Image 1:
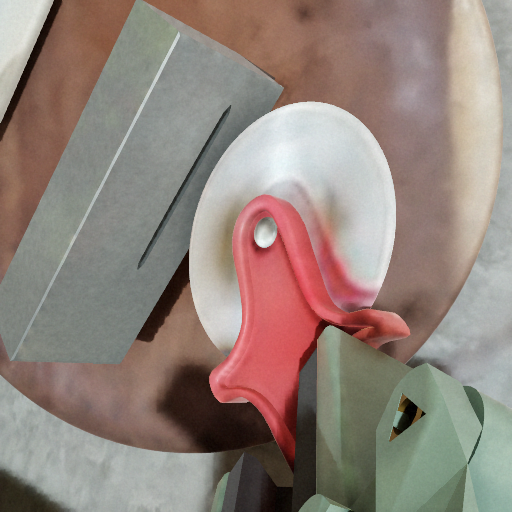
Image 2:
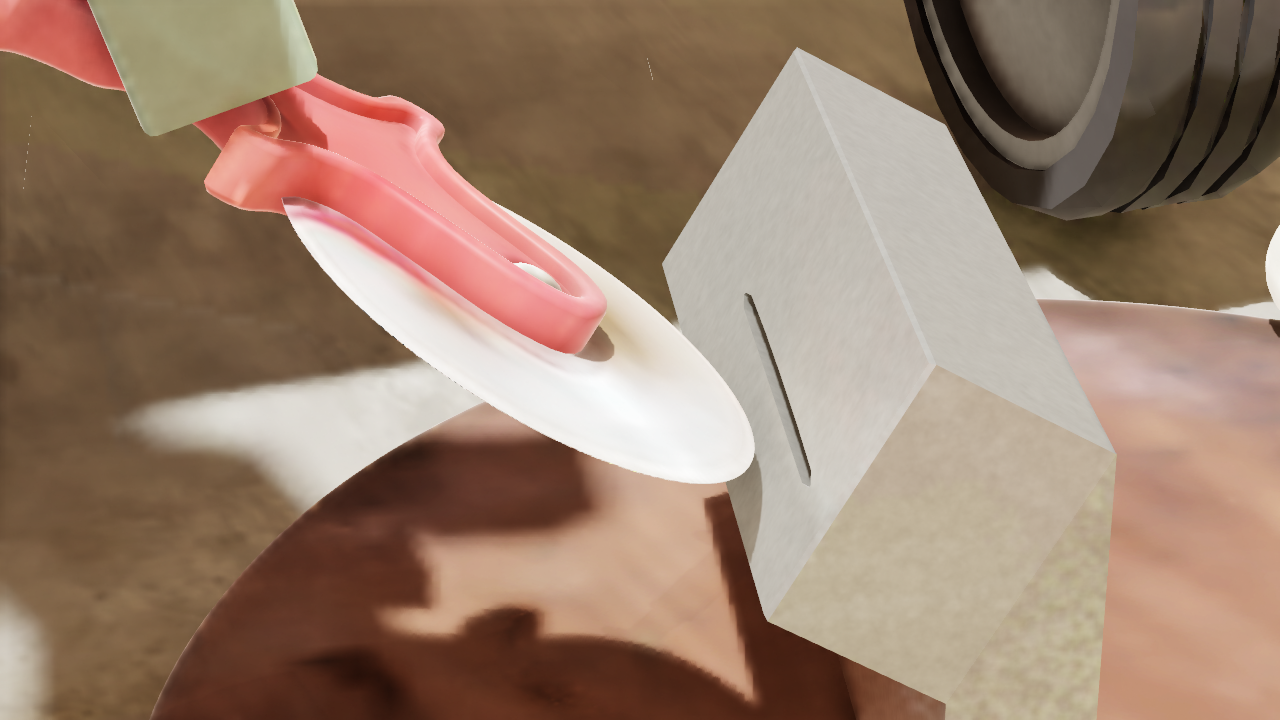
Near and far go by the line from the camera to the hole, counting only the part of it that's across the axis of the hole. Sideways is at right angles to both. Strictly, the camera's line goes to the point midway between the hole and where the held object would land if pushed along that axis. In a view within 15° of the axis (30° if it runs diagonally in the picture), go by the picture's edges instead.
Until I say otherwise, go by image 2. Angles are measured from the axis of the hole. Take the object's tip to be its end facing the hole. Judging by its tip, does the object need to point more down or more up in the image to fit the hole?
up

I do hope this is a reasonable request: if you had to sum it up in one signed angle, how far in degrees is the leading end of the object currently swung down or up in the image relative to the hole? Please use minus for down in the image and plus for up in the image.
-3°

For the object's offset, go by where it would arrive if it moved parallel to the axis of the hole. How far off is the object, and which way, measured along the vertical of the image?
7.5 mm toward the bottom

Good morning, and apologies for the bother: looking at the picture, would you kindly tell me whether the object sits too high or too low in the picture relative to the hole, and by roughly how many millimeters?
Too low, by 7.5 mm

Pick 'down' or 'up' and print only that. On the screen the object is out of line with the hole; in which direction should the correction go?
up

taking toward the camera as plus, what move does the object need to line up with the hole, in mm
-11.4 mm
